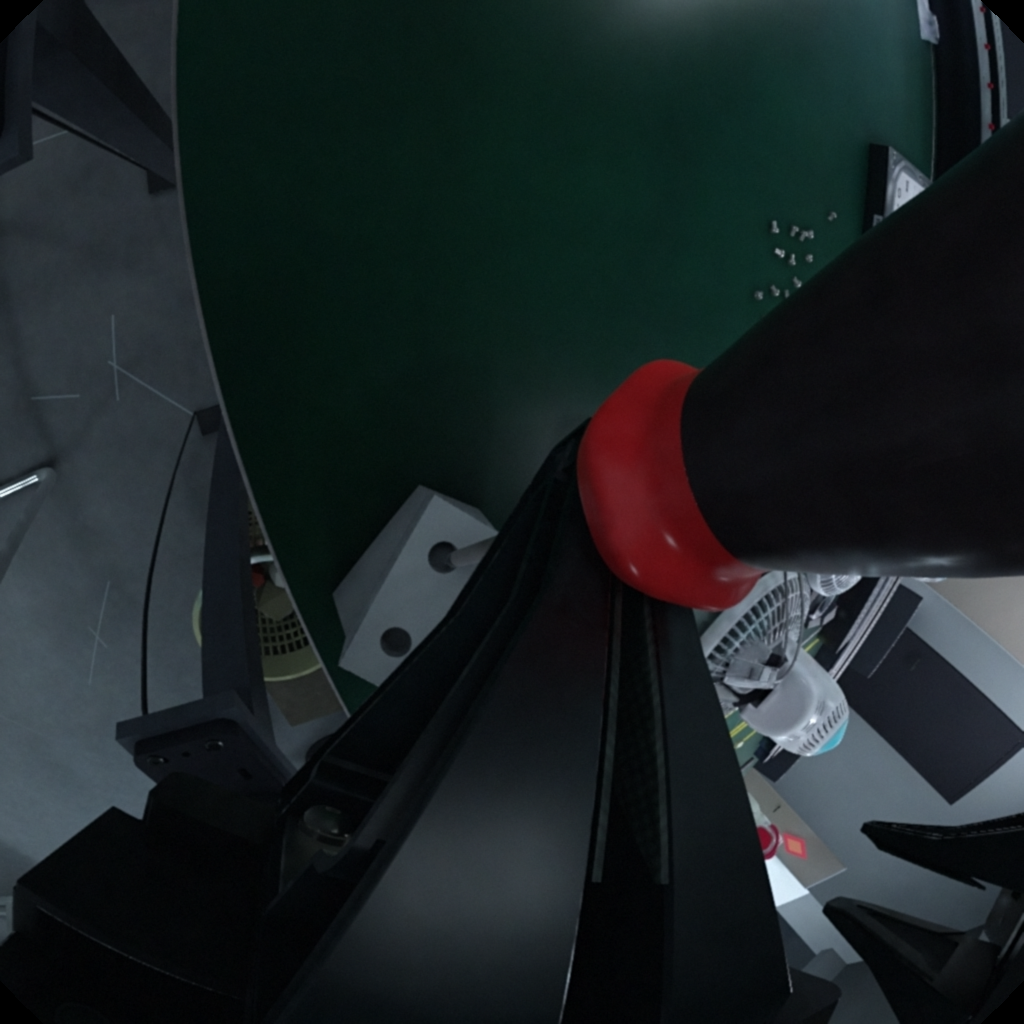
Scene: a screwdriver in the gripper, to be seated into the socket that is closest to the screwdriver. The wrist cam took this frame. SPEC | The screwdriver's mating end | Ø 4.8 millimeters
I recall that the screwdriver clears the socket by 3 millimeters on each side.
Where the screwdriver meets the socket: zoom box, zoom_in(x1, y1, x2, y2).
zoom_in(380, 500, 480, 600)
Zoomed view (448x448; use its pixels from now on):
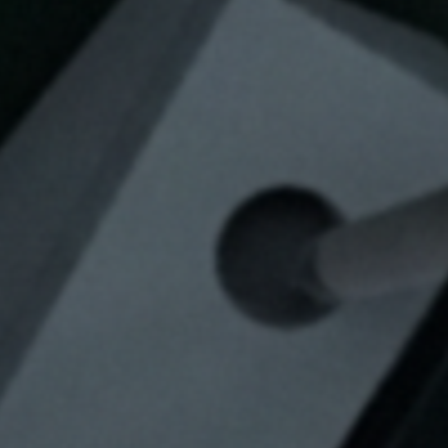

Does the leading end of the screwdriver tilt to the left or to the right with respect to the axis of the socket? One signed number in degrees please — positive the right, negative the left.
-7

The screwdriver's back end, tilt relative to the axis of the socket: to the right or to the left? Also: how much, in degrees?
Right, 7°

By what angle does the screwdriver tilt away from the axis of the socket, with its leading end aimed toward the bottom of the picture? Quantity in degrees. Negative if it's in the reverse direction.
11

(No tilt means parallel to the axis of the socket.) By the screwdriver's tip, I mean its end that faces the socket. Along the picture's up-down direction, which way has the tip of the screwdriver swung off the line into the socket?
Downward
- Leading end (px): [301, 276]
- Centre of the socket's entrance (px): [287, 257]
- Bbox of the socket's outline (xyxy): [214, 185, 358, 329]
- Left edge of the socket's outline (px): [214, 259]
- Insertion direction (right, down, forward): [-0.25, -0.02, 0.97]

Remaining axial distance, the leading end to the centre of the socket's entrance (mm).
Unclear when looking along the axis: roughly 0 to 16 mm. A look from the side would settle it.
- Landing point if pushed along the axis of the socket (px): [290, 265]
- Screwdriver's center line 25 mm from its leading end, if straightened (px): [352, 328]
